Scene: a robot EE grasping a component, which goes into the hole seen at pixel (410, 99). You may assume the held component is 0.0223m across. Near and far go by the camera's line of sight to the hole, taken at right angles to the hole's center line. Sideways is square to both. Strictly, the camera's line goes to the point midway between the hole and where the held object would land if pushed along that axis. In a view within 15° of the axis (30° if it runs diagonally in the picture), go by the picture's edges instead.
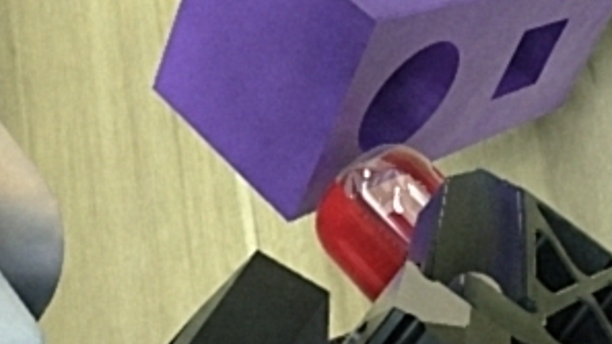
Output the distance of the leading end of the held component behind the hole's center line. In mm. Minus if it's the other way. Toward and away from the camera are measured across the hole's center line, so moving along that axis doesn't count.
-4.8
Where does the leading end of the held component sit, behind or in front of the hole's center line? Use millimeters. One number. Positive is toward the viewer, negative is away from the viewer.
+4.8
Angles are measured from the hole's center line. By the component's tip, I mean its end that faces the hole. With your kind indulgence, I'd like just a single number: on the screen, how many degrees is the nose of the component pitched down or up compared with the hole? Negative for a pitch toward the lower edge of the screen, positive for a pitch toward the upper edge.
+3°
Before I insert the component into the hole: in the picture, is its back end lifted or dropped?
Dropped
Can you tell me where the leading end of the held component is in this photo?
[353, 181]
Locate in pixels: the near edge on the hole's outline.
[389, 76]
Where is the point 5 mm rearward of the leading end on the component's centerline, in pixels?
[373, 201]
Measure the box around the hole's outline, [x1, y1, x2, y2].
[358, 41, 459, 155]
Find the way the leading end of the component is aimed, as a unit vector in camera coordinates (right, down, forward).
[-0.68, -0.60, 0.43]
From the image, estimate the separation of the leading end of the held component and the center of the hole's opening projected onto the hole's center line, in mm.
4.3 mm
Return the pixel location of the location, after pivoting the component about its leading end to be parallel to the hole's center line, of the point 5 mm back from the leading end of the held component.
[374, 200]
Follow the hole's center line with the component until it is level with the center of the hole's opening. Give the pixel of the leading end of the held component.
[336, 165]
